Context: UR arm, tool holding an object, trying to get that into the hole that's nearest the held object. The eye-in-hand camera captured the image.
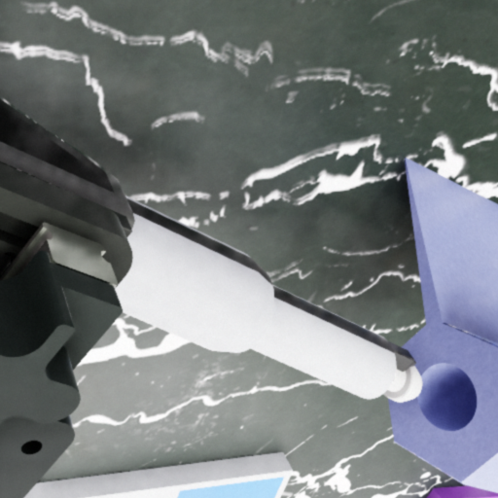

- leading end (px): [410, 384]
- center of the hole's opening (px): [446, 396]
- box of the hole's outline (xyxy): [417, 363, 476, 431]
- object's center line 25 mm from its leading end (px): [339, 351]
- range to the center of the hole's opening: 27.2 cm
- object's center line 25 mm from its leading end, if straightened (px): [347, 363]
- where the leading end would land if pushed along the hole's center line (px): [445, 395]
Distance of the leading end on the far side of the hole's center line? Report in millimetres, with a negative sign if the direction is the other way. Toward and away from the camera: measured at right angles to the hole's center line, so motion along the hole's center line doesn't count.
0.2
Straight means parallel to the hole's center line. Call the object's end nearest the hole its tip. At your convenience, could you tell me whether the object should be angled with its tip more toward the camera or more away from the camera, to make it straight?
Away
